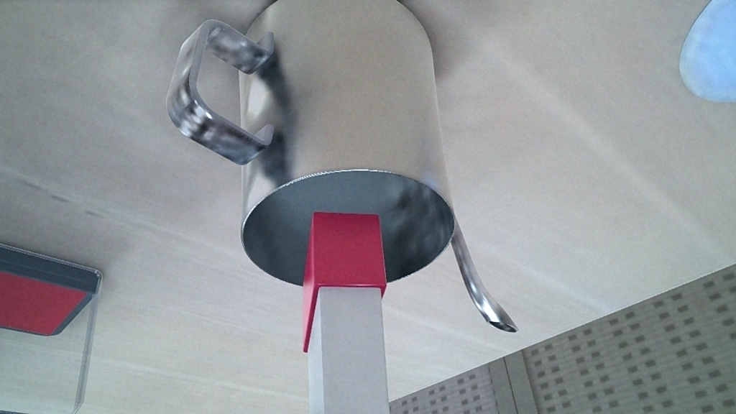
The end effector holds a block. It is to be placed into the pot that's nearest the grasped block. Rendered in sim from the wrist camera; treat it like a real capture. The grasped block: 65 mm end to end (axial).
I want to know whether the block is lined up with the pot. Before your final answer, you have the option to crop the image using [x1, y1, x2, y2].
[110, 4, 520, 414]
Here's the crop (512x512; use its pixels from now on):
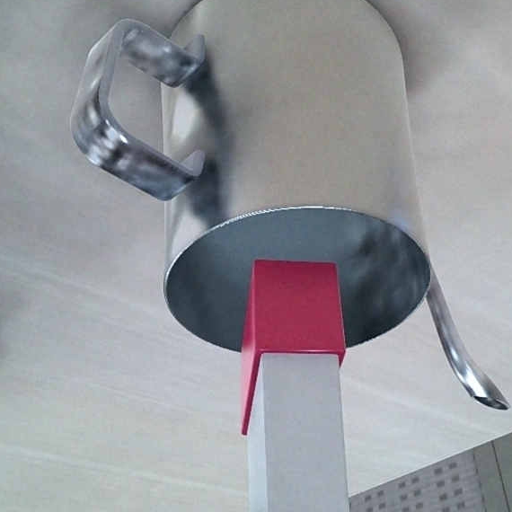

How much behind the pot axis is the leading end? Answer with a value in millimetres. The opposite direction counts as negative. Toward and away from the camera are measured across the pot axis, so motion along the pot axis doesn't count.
-1

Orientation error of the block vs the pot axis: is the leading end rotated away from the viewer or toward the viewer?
away

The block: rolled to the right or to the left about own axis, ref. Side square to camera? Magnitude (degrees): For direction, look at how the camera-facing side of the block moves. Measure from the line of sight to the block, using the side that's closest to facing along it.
right, 8°

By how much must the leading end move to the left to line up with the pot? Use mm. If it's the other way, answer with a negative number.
-4
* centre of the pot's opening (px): (299, 292)
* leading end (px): (285, 311)
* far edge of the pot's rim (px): (302, 355)
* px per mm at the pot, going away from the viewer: 2.3
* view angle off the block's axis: 56°
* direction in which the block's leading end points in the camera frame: [-0.07, -0.77, 0.63]
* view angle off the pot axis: 57°
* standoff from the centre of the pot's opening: 5 mm
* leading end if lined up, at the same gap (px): (301, 311)
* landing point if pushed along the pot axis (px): (283, 292)
